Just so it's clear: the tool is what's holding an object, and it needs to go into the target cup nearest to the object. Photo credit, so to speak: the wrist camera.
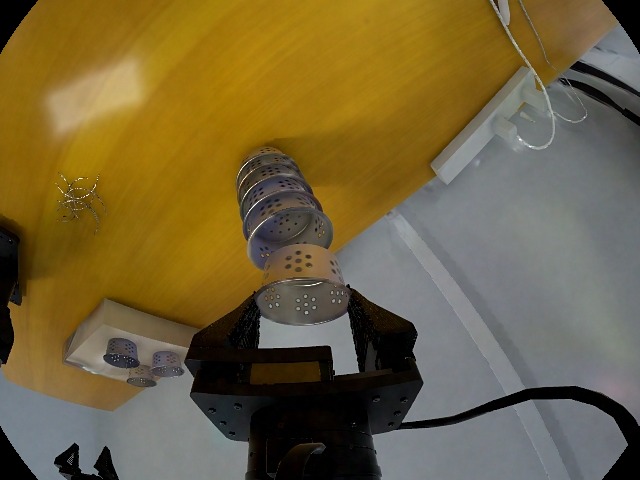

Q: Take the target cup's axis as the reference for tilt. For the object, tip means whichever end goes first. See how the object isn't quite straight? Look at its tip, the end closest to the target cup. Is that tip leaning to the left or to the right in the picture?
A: Right

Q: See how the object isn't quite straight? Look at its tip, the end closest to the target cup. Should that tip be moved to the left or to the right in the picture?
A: Left

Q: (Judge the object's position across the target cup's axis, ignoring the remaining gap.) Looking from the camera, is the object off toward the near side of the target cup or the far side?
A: Far side

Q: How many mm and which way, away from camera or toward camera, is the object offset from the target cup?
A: 10.8 mm away from the camera.

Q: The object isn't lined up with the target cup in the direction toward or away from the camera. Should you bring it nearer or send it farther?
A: Nearer
